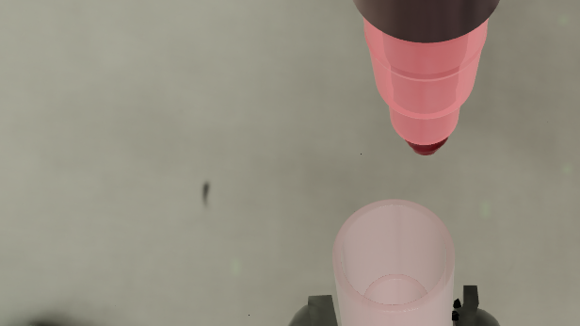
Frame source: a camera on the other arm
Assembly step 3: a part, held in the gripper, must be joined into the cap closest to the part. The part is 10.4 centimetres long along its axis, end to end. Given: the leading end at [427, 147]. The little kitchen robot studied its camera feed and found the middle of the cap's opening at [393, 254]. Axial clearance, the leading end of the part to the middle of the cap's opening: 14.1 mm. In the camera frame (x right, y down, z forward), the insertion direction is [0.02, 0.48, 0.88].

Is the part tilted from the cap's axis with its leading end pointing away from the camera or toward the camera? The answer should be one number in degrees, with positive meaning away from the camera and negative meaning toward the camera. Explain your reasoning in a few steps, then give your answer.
Leading end at [427, 147]
20 mm back along its center line: [429, 28]
If it were straight, that would be at [428, 26]
The difference has a component of 1.5 px toward the camera
At about 10.8 px/mm, that's 1.5 / 10.8 = 0.1 mm
Its back end leans asin(0.1 / 20) = 0° that way
So: 0
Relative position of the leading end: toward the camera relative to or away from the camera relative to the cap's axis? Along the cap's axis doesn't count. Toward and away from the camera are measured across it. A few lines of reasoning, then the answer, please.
Leading end at [427, 147], cap at [393, 254]
Gap along the axis ≈ 14.1 mm
Pushed straight in, it lands at [426, 210]
Its miss has a component of 43.0 px away from the camera
Scale that way ≈ 8.92 px/mm
Offset = 43.0 / 8.92 = 4.8 mm
So: away
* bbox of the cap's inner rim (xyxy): [340, 205, 446, 304]
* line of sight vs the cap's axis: 22 degrees
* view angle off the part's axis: 27 degrees
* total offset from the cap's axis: 5.9 mm
